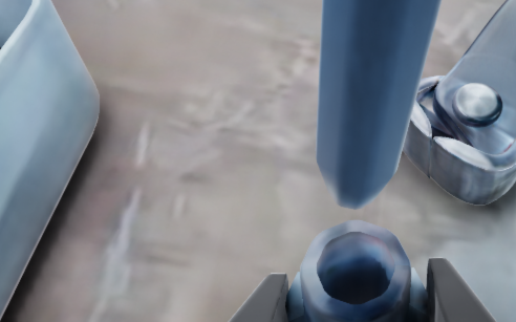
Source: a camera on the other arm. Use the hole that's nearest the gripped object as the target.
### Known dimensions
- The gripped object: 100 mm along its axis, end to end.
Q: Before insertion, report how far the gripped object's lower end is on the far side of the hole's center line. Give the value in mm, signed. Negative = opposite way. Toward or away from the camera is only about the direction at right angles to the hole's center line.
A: 7
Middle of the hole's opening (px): (355, 267)
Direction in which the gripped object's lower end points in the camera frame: [-0.10, 0.58, 0.81]
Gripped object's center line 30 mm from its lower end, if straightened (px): (350, 25)
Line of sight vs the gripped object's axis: 26.7 degrees
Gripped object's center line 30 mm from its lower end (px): (374, 47)
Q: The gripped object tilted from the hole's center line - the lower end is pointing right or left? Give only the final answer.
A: Left
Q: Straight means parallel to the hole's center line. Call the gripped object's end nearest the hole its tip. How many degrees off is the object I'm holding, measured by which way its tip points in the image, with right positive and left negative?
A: -4.4°
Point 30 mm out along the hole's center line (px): (353, 137)
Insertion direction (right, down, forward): [-0.02, 0.66, 0.75]
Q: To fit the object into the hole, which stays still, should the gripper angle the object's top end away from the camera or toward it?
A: Angle the top end 5.4 degrees away from the camera.
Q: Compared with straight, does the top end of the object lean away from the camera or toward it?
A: toward
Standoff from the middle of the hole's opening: 9 mm
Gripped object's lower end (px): (353, 185)
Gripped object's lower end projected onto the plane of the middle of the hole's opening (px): (353, 221)
